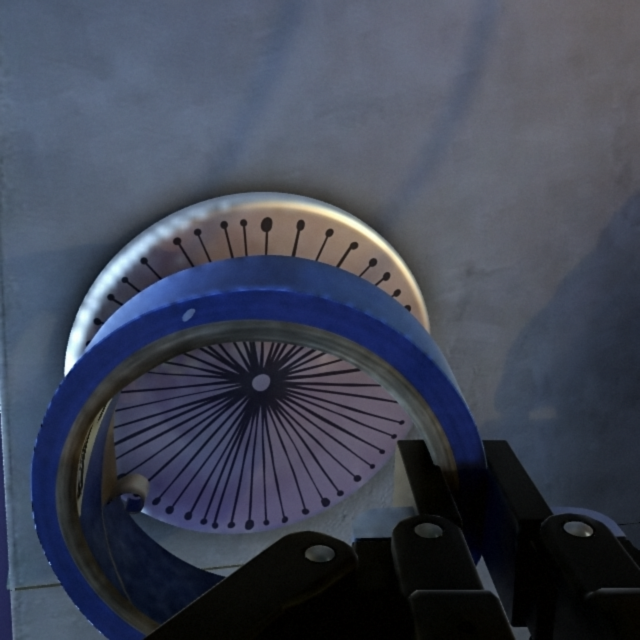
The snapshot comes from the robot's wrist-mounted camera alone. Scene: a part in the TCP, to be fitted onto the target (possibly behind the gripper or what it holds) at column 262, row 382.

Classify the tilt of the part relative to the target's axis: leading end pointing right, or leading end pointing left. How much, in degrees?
Right, 13.4°
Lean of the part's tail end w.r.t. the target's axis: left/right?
Left
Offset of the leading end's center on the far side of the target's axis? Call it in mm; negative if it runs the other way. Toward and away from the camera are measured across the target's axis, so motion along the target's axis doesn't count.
-2
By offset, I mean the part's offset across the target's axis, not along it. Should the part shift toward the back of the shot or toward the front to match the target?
Toward the back
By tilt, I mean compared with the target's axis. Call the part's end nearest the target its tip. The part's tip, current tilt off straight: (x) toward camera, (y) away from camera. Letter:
y
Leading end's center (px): (267, 450)
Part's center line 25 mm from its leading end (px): (261, 513)
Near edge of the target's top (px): (189, 215)
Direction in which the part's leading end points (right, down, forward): [-0.02, -0.34, 0.94]
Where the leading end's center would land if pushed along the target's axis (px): (240, 384)
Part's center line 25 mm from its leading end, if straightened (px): (293, 514)
